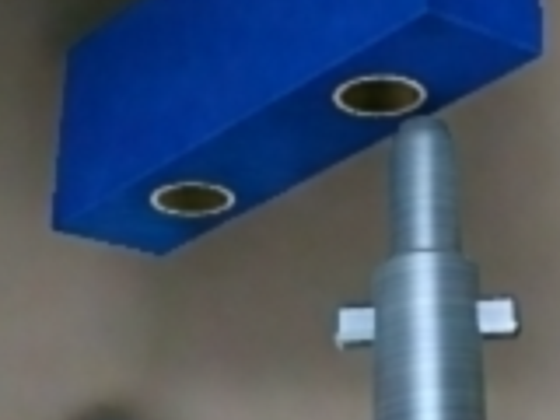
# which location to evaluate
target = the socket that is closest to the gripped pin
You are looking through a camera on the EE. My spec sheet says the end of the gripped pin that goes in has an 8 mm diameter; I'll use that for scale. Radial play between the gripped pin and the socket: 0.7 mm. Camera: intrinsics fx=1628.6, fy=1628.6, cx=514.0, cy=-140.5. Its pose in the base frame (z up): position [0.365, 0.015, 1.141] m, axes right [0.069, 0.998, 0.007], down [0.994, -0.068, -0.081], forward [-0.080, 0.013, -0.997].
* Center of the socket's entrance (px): (379, 96)
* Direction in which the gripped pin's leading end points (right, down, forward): [-0.05, -0.81, 0.59]
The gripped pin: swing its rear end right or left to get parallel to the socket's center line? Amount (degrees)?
1 degree right
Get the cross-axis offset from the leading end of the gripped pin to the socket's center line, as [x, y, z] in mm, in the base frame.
[-1.0, -4.8, 1.9]
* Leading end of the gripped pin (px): (422, 125)
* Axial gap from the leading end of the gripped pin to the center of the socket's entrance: 3 mm
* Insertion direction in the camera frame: [-0.06, -0.83, 0.55]
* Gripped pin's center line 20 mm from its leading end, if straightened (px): (428, 290)
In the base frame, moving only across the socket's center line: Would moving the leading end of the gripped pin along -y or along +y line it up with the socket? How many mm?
5 mm -y
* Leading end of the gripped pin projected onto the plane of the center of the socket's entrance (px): (422, 101)
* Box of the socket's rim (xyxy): [339, 78, 419, 113]
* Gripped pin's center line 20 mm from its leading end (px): (426, 287)
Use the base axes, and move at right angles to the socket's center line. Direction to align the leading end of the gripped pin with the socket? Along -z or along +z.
+z
